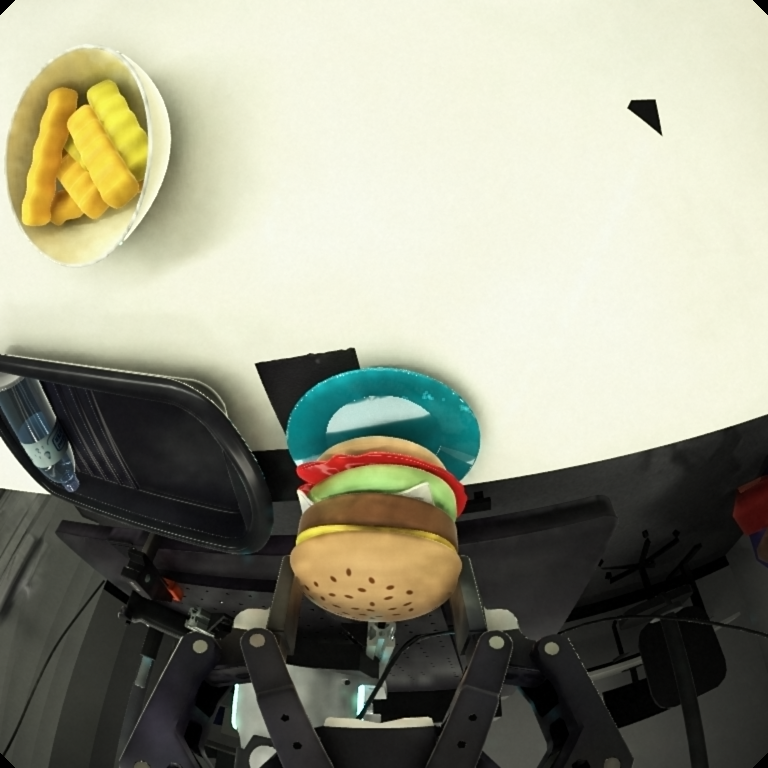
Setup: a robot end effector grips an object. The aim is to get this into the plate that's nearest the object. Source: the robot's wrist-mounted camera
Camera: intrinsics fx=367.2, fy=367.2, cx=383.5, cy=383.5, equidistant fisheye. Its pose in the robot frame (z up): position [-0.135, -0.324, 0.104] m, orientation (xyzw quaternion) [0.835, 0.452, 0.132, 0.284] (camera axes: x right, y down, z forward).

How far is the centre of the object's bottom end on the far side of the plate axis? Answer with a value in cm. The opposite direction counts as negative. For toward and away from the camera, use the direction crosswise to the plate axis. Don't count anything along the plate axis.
0.10

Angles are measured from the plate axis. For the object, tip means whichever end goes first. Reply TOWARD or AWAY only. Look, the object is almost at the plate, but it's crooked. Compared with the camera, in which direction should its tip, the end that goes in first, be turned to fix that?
AWAY

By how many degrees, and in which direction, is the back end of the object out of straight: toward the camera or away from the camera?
5°, away from the camera

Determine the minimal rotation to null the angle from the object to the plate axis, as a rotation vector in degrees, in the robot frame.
[-2, -4, 0]

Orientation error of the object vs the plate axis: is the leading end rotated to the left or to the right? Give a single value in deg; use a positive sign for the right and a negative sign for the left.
-1

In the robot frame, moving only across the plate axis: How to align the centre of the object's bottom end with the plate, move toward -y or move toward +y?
+y

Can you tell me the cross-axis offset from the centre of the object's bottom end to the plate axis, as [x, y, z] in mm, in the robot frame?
[-0.2, 1.3, 0.0]

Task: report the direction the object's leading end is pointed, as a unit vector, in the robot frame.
[-0.07, 0.04, -1.00]
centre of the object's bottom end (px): (379, 474)
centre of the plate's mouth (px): (383, 449)
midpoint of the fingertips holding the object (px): (375, 563)
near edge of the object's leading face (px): (382, 433)
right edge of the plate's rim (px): (473, 453)
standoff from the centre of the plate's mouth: 1.54 cm
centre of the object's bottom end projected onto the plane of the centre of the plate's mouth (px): (381, 451)
